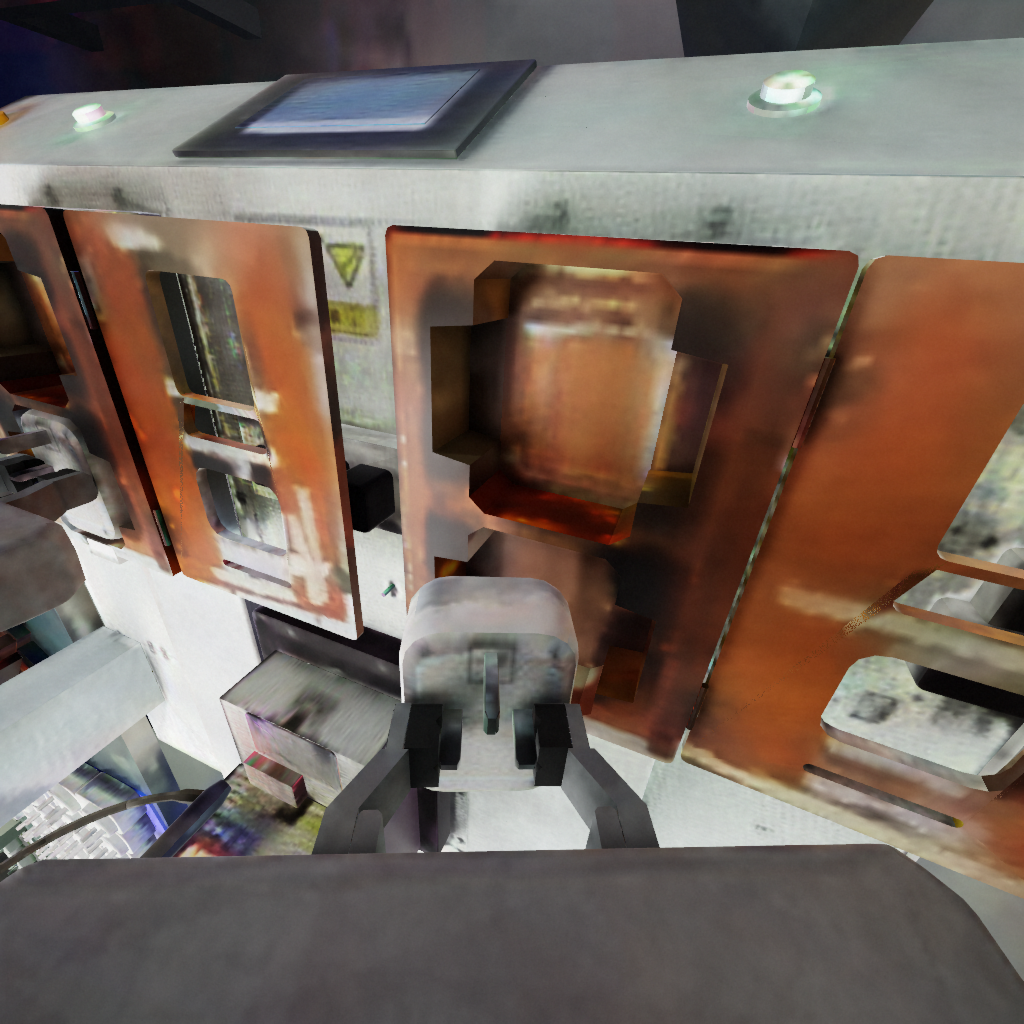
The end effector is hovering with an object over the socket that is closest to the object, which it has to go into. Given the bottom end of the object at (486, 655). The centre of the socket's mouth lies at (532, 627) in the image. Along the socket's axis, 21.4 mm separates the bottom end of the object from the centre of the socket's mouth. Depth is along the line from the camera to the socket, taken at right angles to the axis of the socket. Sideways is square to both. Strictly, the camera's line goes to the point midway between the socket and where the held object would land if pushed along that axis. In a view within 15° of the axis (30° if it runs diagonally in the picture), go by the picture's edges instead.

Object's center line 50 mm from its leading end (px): (487, 783)
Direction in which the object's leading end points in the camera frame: [-0.05, -0.47, 0.88]
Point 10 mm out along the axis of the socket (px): (523, 643)
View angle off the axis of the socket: 44 degrees
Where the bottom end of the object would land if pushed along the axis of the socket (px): (507, 621)
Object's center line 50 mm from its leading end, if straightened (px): (417, 770)
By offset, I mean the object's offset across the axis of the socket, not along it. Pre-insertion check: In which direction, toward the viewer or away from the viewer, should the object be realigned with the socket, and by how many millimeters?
Toward the viewer, 4.1 mm
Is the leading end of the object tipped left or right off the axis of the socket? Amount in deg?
Left, 23 degrees
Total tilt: 24 degrees
